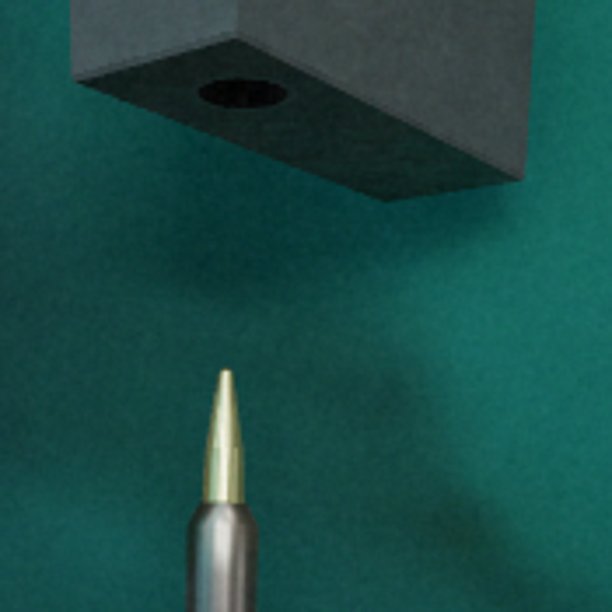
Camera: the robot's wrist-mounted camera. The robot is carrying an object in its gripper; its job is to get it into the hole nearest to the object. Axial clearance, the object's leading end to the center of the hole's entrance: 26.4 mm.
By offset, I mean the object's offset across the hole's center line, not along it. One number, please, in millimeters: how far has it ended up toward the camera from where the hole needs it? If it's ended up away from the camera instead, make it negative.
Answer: +2.2 mm
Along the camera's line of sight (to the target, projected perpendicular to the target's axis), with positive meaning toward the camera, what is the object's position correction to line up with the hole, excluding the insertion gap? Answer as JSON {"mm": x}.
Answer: {"mm": -2.2}
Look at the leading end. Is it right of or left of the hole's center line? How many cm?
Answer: left, 0.15 cm
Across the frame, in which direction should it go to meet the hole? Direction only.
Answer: right
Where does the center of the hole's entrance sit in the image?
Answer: (242, 94)
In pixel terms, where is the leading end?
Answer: (226, 367)
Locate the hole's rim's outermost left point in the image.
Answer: (197, 93)
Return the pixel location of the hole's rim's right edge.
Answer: (287, 94)
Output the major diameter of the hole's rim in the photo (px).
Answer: 90 px
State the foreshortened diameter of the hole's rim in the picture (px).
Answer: 30 px
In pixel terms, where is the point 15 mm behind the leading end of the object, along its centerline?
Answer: (223, 514)
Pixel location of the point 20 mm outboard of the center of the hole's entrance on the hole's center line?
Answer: (240, 305)
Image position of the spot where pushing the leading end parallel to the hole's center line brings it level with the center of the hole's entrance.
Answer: (227, 86)
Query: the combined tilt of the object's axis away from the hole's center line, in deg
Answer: 1°
